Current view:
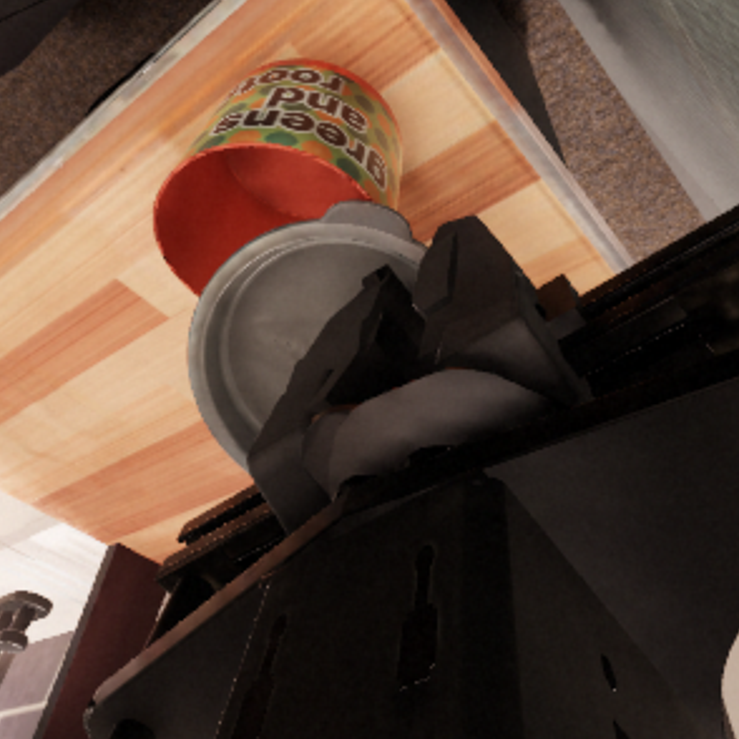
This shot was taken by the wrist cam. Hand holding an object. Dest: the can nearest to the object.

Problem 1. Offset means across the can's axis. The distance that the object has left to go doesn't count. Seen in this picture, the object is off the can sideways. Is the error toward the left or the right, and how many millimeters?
Toward the right, 24 mm
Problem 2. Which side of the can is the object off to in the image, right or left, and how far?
Right, 24 mm
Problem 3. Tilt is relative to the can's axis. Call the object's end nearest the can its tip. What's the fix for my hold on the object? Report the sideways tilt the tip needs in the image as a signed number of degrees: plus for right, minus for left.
-7.3°
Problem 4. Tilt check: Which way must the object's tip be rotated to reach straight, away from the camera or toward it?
The tip must be rotated 21.8° toward the camera.
